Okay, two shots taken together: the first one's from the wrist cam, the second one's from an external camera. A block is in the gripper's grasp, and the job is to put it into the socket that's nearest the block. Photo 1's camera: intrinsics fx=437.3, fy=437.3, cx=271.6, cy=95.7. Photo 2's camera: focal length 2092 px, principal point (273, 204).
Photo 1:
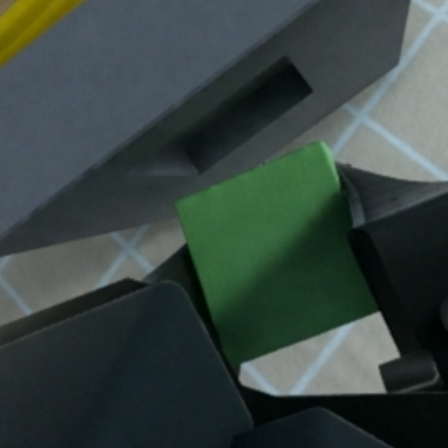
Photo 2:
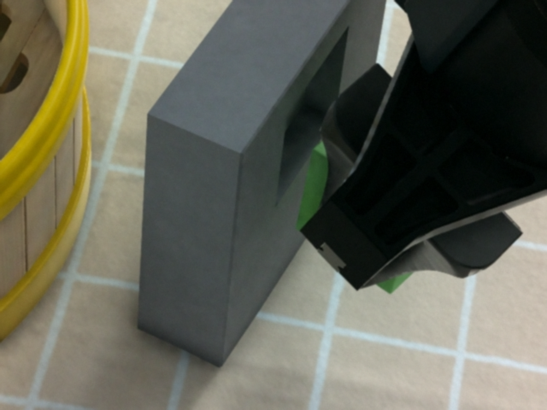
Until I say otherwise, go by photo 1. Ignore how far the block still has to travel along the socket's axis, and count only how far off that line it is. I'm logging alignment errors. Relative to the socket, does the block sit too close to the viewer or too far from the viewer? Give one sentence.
It sits too far from the viewer.

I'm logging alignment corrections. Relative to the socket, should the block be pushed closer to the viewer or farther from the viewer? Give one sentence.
It should be pushed closer to the viewer.

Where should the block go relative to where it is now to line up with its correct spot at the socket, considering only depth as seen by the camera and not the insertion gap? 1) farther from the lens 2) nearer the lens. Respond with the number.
2

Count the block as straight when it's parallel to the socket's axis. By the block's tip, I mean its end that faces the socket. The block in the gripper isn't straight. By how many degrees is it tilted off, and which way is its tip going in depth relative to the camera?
4°, tip toward the camera

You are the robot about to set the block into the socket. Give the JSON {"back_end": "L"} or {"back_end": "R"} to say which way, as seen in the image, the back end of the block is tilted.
{"back_end": "L"}

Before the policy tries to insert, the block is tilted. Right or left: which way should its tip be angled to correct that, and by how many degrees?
Left, 12 degrees

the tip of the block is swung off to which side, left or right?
right
